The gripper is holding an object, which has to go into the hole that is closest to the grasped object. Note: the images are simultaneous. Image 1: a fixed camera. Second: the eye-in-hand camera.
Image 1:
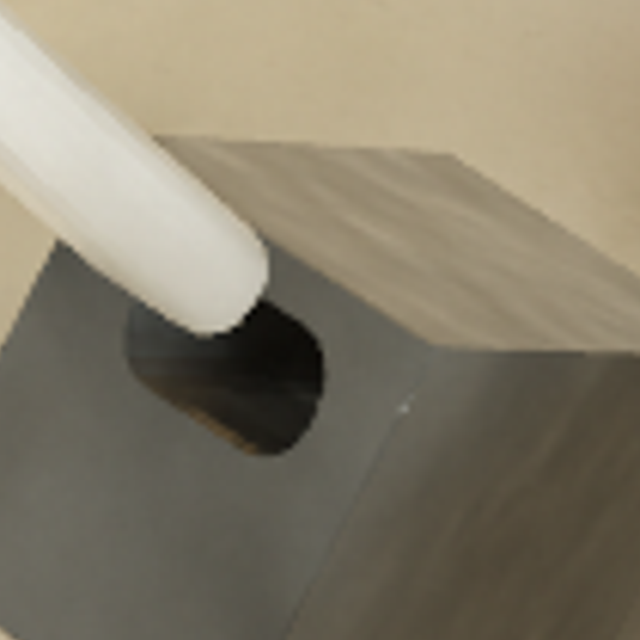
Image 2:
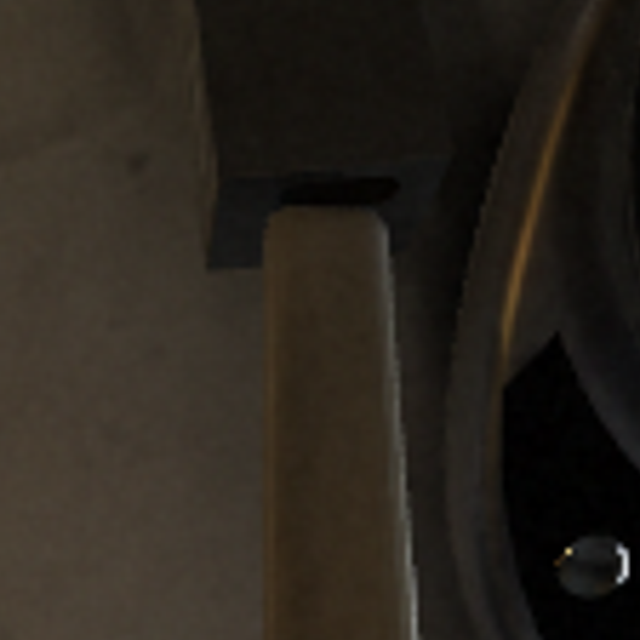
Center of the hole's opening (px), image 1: (224, 356)
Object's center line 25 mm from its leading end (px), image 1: (41, 137)
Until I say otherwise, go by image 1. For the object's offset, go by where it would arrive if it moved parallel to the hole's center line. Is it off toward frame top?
Yes
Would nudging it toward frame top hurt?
Yes
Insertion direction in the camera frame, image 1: [0.42, 0.01, 0.91]
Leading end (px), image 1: (194, 266)
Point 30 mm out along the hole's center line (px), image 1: (31, 350)
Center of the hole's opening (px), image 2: (337, 195)
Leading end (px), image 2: (324, 216)
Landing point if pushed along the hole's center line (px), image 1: (224, 268)
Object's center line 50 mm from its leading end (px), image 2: (339, 593)
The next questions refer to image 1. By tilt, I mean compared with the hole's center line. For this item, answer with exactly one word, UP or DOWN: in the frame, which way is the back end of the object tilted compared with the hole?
UP
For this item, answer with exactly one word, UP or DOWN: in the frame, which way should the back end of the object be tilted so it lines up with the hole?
DOWN
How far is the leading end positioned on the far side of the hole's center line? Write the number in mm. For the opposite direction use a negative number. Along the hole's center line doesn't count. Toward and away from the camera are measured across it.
0
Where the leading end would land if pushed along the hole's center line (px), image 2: (318, 181)
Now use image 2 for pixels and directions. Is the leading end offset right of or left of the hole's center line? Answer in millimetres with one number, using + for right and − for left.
-2
